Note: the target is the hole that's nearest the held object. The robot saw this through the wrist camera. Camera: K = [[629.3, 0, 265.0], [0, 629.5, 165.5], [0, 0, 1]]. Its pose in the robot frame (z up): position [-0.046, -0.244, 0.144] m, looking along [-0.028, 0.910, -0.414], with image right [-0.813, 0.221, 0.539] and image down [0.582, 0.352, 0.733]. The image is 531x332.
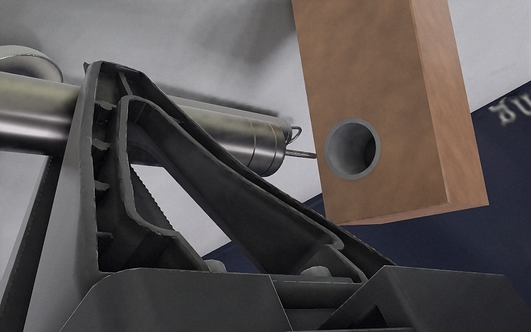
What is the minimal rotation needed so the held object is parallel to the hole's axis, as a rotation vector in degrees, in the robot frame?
[-9, -4, -8]
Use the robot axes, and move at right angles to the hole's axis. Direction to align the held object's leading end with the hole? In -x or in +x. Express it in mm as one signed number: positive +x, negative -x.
-3.9
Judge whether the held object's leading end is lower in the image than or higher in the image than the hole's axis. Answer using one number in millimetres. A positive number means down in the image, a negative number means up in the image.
+4.3
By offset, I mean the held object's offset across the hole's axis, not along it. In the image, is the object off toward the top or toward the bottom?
Bottom
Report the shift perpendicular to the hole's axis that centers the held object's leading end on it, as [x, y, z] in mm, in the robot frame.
[-3.9, -1.9, -1.5]
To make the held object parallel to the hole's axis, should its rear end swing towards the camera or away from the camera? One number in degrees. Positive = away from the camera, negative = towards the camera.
-12.6
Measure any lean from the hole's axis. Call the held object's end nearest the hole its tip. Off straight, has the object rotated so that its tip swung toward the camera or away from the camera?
Toward the camera
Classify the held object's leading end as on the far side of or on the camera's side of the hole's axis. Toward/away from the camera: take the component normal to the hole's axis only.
Far side
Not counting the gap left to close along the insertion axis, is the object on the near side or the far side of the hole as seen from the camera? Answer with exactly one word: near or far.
far
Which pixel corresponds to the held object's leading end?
[309, 155]
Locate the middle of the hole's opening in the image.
[351, 148]
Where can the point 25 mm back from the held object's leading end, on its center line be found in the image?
[245, 146]
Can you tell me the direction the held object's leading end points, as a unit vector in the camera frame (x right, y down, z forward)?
[0.72, 0.09, 0.69]
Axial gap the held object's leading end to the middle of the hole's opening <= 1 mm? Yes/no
No
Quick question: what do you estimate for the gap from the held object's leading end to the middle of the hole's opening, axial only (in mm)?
23.4 mm
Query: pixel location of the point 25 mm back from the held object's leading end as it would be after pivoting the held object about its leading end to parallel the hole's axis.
[261, 148]
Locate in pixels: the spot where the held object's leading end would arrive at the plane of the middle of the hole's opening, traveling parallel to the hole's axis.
[345, 161]
